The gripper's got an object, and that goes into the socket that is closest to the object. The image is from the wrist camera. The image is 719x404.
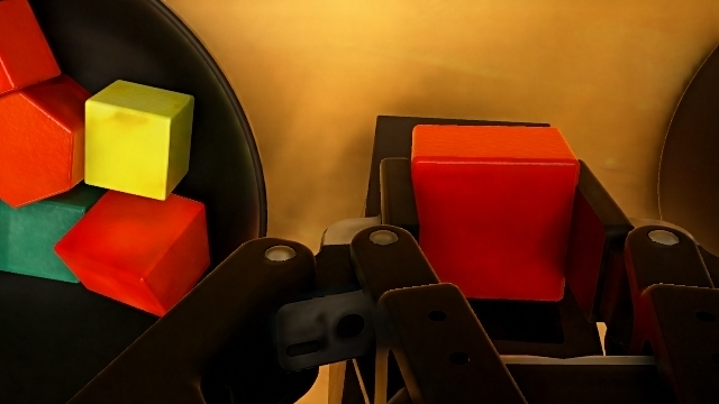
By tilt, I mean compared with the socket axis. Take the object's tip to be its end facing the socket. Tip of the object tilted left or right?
Right
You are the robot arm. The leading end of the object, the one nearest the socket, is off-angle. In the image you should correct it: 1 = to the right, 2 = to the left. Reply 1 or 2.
2
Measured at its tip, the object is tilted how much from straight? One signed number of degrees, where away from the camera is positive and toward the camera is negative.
-16°
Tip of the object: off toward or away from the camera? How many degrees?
Toward, 16°
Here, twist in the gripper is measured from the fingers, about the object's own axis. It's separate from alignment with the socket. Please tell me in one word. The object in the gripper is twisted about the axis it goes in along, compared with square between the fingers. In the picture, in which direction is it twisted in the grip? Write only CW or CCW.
CW
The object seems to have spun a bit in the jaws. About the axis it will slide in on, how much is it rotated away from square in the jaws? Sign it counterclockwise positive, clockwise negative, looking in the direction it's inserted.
-4°
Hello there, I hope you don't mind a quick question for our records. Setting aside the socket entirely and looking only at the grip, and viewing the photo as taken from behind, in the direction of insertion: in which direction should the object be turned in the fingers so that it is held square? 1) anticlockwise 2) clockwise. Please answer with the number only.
1
